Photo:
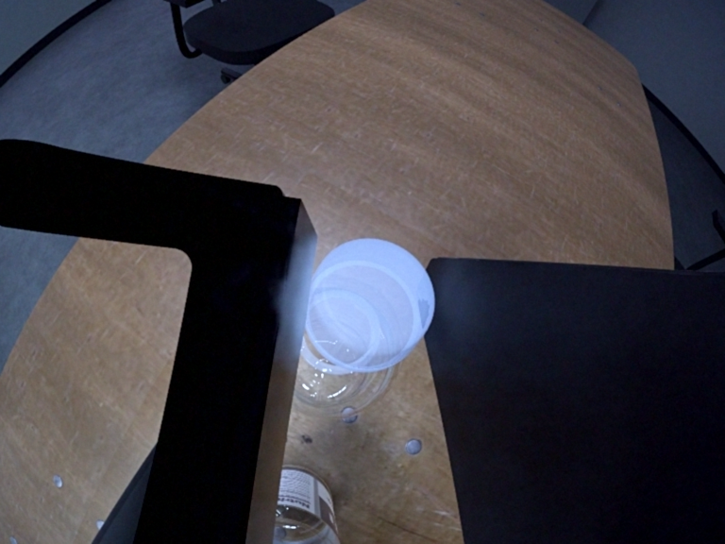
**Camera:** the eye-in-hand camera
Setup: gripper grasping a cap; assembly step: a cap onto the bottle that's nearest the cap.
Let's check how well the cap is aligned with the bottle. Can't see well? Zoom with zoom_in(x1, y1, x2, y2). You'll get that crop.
zoom_in(250, 230, 440, 420)
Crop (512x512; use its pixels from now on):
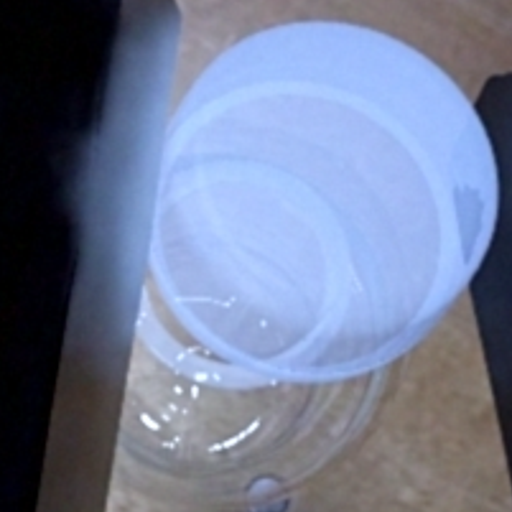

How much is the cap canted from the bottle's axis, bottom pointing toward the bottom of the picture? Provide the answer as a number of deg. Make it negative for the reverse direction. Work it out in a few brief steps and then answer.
Bottom at [304, 223]
10 mm back along its center line: [331, 182]
If it were straight, that would be at [324, 193]
The difference has a component of 11.2 px toward the top of the picture
At about 12.54 px/mm, that's 11.2 / 12.54 = 0.9 mm
Its back end leans asin(0.9 / 10) = 5° that way, so its bottom points toward the bottom of the picture
=> 5

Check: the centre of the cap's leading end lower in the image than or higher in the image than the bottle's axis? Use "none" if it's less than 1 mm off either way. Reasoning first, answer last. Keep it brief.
Bottom at [304, 223], bottle at [237, 270]
Gap along the axis ≈ 35.0 mm
Pushed straight on, it lands at [262, 289]
Its miss has a component of 18.2 px toward the bottom of the picture
Scale that way ≈ 7.87 px/mm
Offset = 18.2 / 7.87 = 2.3 mm
=> Lower
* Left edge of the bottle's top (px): [117, 265]
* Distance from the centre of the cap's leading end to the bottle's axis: 3.9 mm
